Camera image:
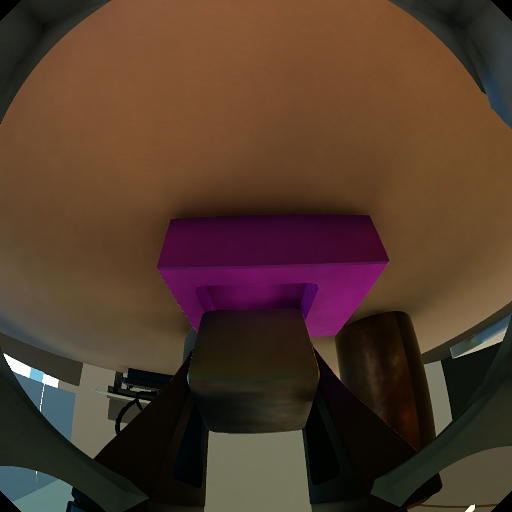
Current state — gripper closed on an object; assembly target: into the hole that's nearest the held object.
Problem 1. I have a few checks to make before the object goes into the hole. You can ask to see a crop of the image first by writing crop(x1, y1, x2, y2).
crop(130, 200, 370, 440)
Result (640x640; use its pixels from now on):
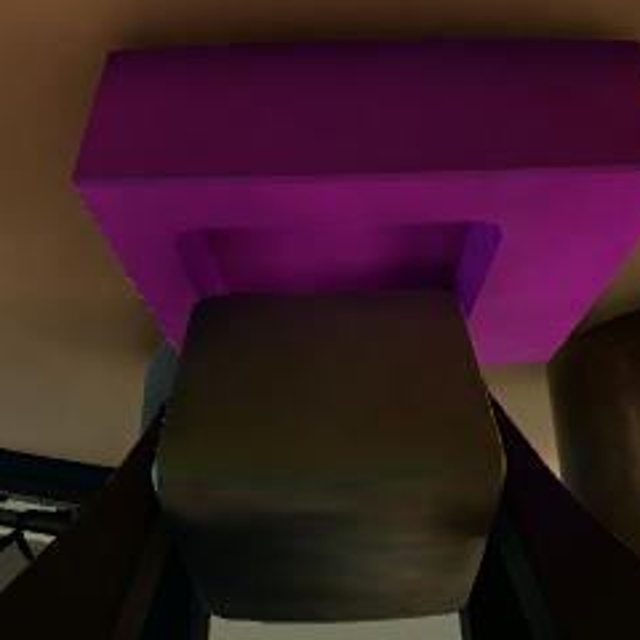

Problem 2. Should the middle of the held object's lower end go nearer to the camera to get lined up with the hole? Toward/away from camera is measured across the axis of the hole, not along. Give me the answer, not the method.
yes

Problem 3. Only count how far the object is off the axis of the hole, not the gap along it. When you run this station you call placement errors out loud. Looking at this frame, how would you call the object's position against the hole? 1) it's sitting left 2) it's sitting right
1

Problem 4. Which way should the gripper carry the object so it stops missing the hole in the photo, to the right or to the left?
It should carry it to the right.

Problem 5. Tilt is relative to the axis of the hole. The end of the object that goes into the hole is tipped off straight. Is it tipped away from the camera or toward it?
away

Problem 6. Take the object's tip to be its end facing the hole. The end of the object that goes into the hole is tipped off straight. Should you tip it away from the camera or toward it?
toward
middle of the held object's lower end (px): (328,380)
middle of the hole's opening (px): (339,299)
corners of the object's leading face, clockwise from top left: (195,289), (455,282), (436,446), (227,452)
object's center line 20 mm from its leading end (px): (330,478)
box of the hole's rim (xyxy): [166, 219, 509, 349]
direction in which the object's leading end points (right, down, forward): [-0.02, -0.41, 0.91]
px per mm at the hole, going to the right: 6.4
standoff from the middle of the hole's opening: 10 mm
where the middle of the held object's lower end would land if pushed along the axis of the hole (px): (327,321)
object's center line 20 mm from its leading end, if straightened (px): (331,500)
